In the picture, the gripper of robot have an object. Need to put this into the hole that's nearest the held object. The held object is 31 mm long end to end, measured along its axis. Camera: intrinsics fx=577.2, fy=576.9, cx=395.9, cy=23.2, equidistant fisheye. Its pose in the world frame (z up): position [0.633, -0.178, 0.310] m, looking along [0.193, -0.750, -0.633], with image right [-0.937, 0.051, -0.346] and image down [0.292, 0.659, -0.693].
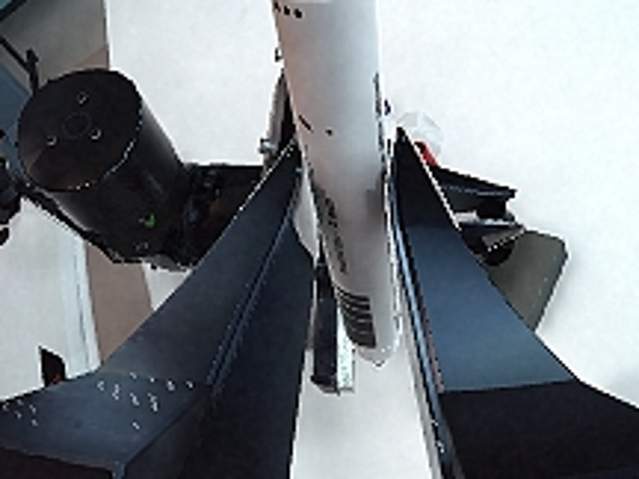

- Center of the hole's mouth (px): [496, 249]
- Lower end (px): [504, 234]
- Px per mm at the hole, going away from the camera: 1.6
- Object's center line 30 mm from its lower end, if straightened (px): [492, 209]
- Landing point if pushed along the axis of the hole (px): [507, 239]

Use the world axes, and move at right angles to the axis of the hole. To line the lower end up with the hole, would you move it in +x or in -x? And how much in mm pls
+x, 7 mm

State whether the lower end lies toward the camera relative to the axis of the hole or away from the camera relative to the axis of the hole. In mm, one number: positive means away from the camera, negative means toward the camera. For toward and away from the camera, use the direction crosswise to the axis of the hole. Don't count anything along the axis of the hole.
3

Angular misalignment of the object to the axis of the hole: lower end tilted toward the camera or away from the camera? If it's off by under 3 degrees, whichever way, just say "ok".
ok

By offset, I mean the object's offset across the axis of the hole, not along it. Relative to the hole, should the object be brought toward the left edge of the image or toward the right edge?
It should be brought toward the left edge.

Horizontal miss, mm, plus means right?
7 mm

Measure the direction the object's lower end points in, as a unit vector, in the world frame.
[0.00, 0.00, -1.00]

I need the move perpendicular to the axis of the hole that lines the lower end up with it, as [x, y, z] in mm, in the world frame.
[6.5, 4.5, 0.0]

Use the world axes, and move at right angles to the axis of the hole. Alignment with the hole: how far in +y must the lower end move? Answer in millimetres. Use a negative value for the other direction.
4
